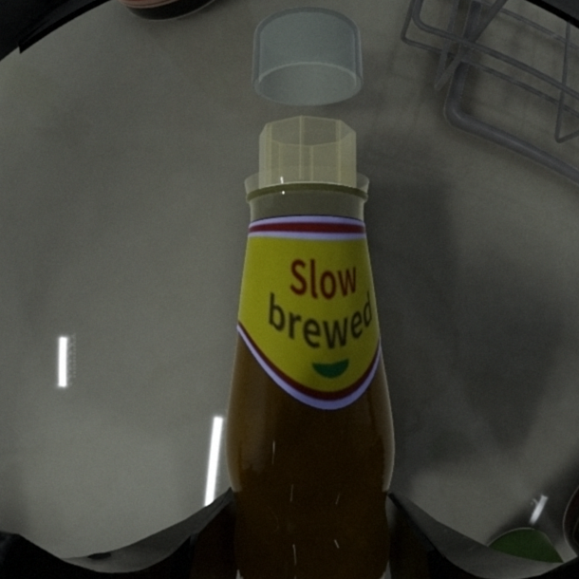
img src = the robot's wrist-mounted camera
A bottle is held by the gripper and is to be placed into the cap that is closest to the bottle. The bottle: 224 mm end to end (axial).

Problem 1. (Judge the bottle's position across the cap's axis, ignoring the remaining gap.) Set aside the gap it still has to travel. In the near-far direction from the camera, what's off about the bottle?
It's too near the camera.
